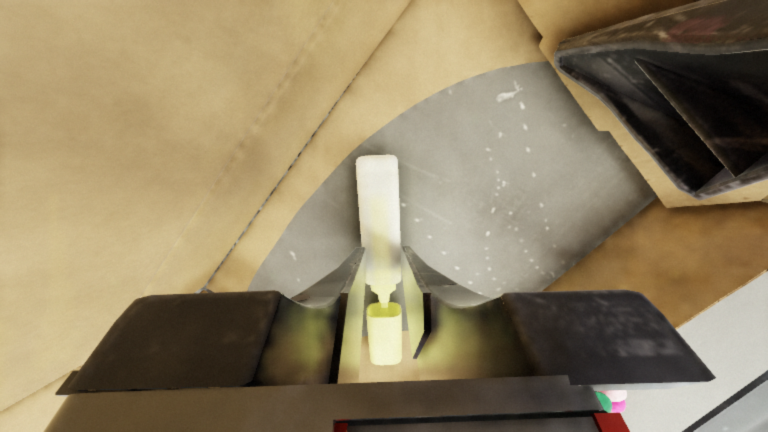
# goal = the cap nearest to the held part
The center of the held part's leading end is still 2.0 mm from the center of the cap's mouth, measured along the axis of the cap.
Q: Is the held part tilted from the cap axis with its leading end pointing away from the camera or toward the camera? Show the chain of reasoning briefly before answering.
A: If it were straight, the held part would be seen about 52° from end-on
It's seen about 50° from end-on
Its tail end leans 52 - 50 = 2° toward the camera, so its leading end points away from the camera
So: Away
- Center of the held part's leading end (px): (384, 307)
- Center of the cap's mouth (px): (383, 309)
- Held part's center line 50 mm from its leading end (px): (380, 239)
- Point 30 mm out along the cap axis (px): (382, 270)
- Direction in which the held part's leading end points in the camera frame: [0.04, 0.94, 0.33]
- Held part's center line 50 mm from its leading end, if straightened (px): (381, 239)
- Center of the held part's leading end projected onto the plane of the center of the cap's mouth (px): (384, 309)
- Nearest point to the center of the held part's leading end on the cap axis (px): (383, 307)
